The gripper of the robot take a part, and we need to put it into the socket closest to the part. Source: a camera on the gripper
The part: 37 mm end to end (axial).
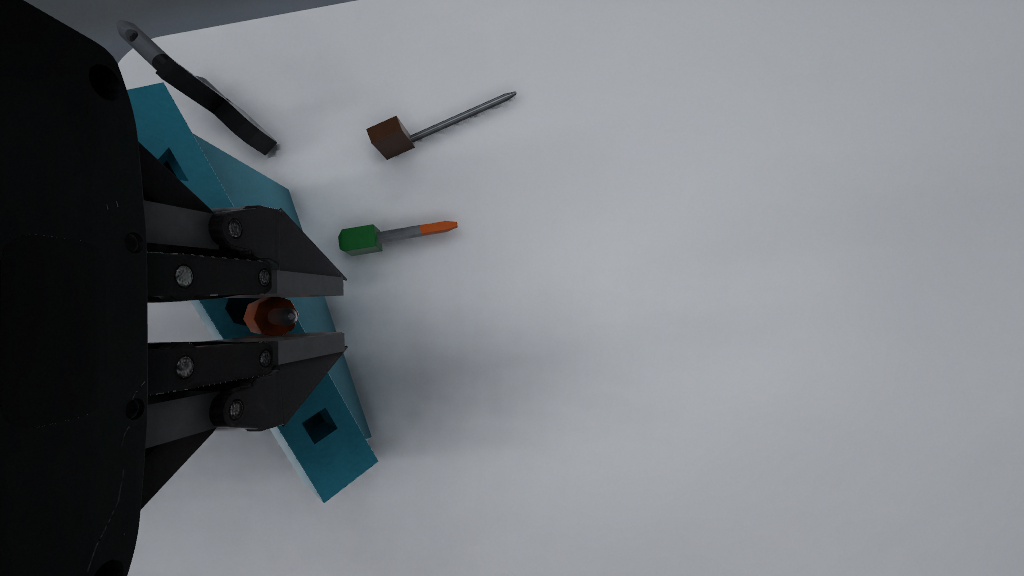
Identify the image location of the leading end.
(264, 316)

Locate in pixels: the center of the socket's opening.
(249, 306)

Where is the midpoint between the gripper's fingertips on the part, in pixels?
(303, 315)

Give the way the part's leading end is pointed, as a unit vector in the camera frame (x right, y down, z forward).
[-0.61, 0.05, 0.79]

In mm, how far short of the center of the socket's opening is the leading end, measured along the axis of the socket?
Unclear when looking along the axis: roughly 4 to 25 mm. A look from the side would settle it.

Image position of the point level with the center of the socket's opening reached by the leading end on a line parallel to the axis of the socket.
(255, 316)

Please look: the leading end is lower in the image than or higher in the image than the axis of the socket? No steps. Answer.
lower

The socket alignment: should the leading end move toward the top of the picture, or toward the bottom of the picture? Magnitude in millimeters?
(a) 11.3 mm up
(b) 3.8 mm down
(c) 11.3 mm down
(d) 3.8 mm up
d

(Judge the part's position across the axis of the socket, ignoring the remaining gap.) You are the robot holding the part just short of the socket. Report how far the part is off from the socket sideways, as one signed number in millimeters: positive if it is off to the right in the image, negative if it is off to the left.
+2.1 mm

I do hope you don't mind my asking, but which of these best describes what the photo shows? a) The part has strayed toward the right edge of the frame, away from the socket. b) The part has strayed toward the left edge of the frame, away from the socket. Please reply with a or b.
a
